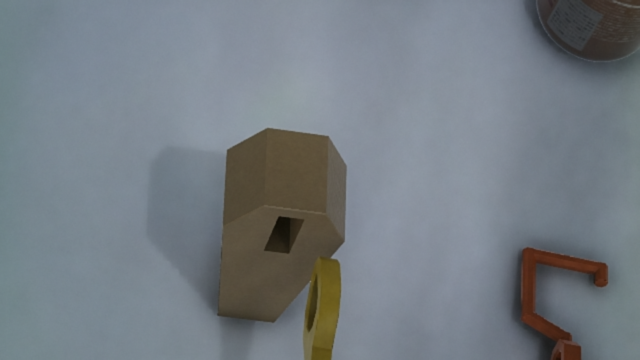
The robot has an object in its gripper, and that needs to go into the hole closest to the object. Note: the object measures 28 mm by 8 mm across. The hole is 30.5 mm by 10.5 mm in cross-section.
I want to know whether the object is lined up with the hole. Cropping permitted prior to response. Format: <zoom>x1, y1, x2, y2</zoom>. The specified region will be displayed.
<zoom>230, 150, 440, 360</zoom>
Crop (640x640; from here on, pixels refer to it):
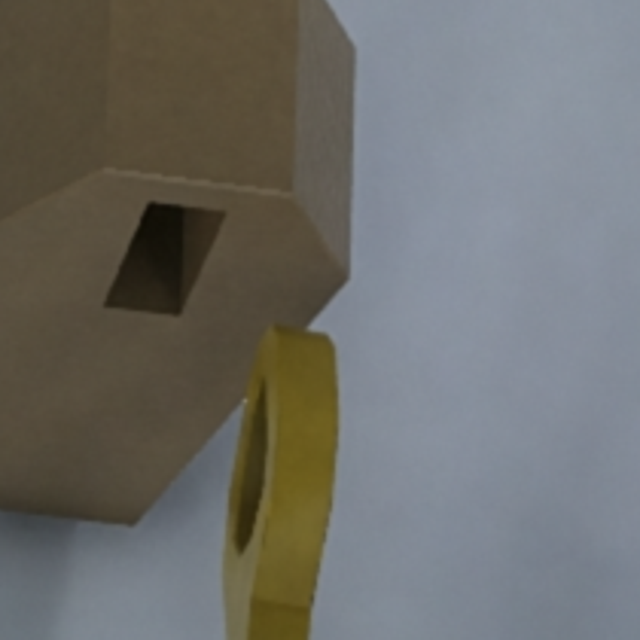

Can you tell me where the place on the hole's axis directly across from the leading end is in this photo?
(161, 326)

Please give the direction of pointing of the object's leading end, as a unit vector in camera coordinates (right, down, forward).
[0.08, -0.88, 0.47]

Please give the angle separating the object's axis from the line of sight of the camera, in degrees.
64°

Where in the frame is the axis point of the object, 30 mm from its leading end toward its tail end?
(275, 546)

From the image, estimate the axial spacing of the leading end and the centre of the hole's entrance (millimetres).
9.8 mm

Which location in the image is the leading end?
(294, 337)

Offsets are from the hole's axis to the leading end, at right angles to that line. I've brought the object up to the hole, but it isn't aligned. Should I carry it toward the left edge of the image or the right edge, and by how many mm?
The left edge, 17.4 mm

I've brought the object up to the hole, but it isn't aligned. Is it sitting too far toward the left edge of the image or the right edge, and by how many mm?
The right edge, 17.4 mm

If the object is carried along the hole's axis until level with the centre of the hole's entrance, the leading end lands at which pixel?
(296, 271)

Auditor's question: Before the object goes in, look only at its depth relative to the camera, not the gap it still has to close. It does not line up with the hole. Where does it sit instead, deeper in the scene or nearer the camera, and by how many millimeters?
Deeper in the scene, 2.0 mm

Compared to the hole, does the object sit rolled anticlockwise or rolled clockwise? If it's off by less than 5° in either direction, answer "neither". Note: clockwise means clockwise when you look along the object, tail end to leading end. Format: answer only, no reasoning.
neither

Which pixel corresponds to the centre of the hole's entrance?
(164, 259)

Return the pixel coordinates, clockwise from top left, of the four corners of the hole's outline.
(148, 201), (227, 211), (179, 316), (102, 306)

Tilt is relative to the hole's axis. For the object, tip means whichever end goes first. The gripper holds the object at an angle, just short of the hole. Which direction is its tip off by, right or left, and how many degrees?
Right, 3 degrees

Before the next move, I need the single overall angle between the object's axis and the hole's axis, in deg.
3°
